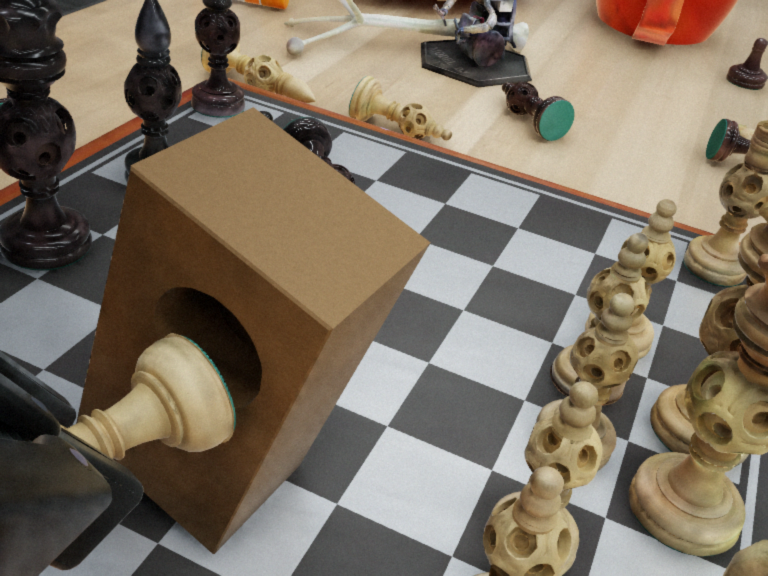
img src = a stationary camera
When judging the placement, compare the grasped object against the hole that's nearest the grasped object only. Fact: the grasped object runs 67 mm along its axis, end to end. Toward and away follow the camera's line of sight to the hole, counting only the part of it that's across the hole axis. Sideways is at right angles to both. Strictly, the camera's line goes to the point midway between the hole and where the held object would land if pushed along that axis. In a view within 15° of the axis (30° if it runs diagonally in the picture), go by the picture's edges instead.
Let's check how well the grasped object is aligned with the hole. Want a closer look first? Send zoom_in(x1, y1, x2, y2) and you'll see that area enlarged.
zoom_in(60, 210, 370, 520)
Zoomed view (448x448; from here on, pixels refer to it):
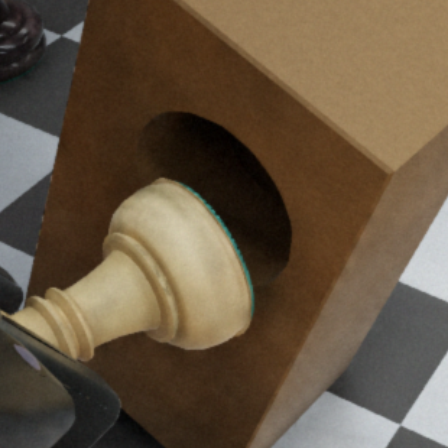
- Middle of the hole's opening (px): (212, 201)
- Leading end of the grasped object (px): (203, 255)
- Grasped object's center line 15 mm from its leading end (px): (125, 298)
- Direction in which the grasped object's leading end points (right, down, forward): [0.69, -0.38, 0.61]
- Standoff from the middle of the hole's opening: 0.38 cm
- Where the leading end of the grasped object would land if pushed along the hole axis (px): (218, 243)
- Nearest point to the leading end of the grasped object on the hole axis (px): (196, 213)
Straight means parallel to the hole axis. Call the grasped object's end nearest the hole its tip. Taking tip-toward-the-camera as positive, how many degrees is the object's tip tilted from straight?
9 degrees
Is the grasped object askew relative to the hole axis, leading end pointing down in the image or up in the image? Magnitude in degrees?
9 degrees down
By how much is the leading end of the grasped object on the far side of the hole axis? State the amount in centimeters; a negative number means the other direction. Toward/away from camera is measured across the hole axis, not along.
+0.64
